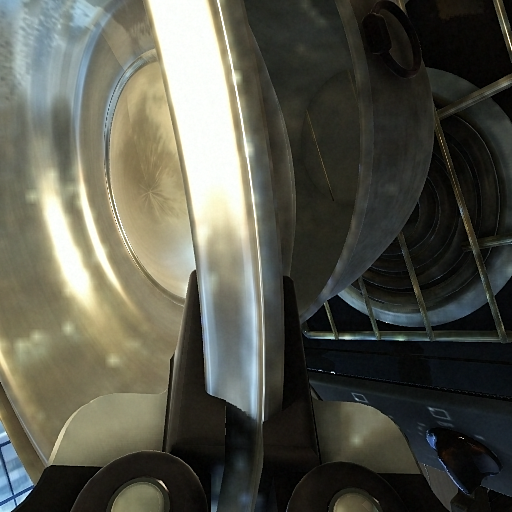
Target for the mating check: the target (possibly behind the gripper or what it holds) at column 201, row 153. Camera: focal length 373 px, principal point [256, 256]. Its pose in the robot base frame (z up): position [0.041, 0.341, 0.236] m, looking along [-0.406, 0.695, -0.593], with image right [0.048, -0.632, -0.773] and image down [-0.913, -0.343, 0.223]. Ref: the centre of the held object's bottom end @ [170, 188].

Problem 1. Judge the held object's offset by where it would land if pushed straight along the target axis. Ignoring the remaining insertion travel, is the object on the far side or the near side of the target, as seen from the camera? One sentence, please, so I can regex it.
It is on the near side.
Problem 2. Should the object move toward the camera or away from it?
away
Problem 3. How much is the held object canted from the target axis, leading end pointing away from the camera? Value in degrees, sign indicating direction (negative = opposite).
8
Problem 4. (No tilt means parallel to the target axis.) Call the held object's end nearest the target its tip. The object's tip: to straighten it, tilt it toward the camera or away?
Toward, by 8°.
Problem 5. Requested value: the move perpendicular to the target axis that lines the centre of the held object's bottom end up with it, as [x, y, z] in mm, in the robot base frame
[12.3, 13.7, 0.0]
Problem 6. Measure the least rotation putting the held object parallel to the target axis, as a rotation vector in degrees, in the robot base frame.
[-8, -2, 0]
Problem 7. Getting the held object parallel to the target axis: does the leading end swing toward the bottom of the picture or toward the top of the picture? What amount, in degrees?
0 deg
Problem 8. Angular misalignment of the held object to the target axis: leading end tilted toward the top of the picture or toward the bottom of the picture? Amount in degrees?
0 deg
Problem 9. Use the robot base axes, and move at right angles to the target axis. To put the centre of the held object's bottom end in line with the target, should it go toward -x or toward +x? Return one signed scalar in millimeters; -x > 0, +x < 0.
-12.3
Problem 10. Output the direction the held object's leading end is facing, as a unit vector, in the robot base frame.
[-0.03, 0.14, -0.99]
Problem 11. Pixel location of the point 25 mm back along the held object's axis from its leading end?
[119, 195]
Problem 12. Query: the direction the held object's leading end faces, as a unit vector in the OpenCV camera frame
[0.67, -0.24, 0.70]
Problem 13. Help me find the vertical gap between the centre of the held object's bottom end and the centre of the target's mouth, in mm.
25.1
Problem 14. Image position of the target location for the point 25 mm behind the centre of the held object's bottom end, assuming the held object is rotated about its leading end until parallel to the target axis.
[115, 195]
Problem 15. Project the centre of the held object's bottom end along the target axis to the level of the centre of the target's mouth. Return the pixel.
[216, 182]
